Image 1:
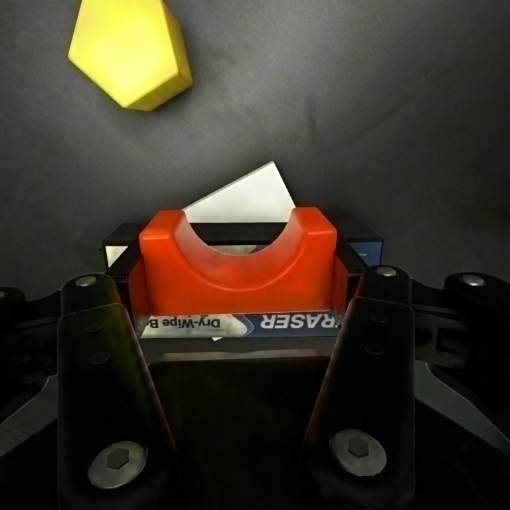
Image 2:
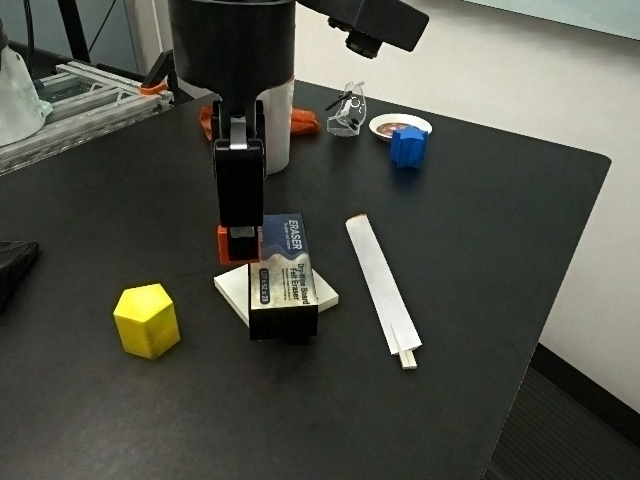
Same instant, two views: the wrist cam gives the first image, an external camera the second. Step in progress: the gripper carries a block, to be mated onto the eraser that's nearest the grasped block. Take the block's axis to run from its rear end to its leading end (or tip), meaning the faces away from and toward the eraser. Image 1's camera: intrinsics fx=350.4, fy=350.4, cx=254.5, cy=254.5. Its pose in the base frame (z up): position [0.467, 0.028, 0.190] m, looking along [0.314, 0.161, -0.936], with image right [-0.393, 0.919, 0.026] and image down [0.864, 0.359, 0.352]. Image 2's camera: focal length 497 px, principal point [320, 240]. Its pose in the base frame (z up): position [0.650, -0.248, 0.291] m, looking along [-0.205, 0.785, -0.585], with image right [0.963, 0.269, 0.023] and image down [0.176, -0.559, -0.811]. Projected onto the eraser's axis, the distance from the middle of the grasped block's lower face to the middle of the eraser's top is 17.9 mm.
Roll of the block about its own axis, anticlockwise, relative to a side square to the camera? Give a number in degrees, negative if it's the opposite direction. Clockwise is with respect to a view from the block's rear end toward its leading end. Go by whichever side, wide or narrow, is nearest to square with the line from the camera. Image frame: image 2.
-1.5

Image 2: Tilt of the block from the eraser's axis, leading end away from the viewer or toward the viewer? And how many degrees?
1.2 degrees toward

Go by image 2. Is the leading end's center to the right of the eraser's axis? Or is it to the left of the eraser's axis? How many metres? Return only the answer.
0.0300 m left
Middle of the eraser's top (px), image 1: [242, 292]
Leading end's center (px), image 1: [239, 244]
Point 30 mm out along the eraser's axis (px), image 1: [242, 326]
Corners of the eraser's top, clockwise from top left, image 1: [97, 241], [384, 239], [370, 336], [113, 340]
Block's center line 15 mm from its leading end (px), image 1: [239, 258]
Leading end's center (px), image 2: [240, 241]
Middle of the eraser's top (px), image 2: [278, 256]
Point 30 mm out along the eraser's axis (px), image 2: [277, 226]
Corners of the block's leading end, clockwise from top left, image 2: [222, 221], [257, 220], [260, 263], [220, 265]
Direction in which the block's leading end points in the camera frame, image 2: [-0.03, 0.82, 0.57]
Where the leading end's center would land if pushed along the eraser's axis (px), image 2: [241, 259]
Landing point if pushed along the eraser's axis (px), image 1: [240, 231]
